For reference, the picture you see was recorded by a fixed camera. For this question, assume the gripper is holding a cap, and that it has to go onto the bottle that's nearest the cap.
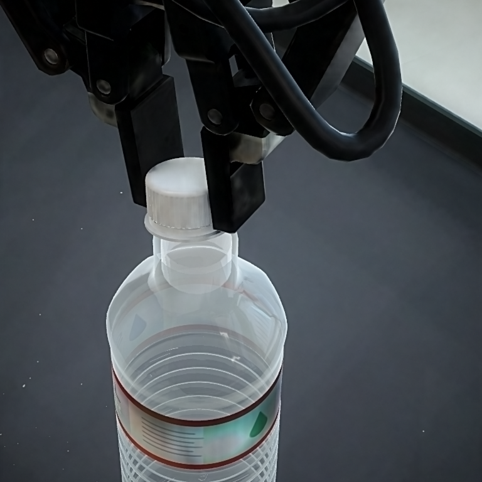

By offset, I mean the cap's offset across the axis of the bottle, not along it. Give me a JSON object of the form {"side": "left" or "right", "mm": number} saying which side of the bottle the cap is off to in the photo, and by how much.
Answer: {"side": "left", "mm": 2.2}
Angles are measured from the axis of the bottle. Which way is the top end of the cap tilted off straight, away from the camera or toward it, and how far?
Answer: Away from the camera, 22 degrees
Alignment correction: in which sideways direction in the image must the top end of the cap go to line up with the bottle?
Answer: Right
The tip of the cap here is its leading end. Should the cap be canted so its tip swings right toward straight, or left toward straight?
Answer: Left
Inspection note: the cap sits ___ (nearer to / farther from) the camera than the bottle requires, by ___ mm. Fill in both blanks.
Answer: Farther from, 1.7 mm
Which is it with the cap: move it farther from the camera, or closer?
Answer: Move it closer to the camera, 1.7 mm.
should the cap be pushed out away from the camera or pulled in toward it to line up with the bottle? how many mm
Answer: pulled in toward the camera, 1.7 mm
